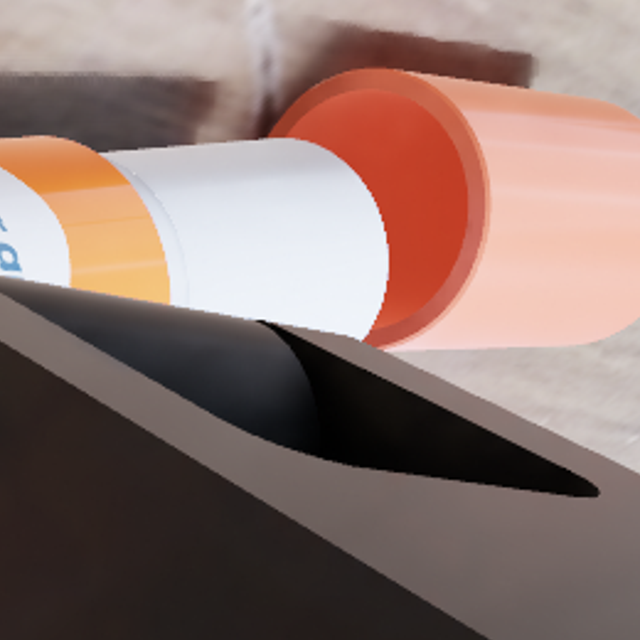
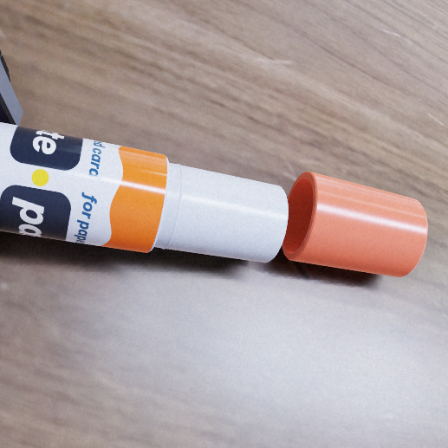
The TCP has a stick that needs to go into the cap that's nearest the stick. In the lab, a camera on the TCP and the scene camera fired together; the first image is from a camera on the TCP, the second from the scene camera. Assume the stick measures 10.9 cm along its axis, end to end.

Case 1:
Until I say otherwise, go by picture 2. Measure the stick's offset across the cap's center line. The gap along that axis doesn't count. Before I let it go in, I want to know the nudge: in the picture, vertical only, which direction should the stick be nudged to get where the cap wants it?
Up
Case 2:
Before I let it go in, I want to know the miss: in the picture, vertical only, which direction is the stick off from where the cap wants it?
Down
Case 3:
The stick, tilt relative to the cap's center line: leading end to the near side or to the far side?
Far side
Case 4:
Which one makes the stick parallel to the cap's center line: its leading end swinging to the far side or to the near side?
Near side
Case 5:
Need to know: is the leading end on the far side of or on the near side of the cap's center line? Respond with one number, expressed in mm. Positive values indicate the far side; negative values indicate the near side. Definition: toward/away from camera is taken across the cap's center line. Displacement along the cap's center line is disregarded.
-3.1
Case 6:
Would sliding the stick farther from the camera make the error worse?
No
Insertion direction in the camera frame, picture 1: [0.75, -0.02, 0.66]
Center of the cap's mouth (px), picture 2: (297, 215)
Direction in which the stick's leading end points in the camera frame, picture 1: [0.73, -0.12, 0.67]
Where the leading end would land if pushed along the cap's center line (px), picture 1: (337, 258)
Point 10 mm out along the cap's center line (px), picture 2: (263, 208)
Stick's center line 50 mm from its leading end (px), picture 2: (82, 190)
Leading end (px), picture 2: (271, 224)
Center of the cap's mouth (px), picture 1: (360, 210)
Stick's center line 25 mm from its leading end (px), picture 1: (102, 284)
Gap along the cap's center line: 7.9 mm
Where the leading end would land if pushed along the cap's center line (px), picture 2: (298, 229)
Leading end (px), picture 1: (284, 257)
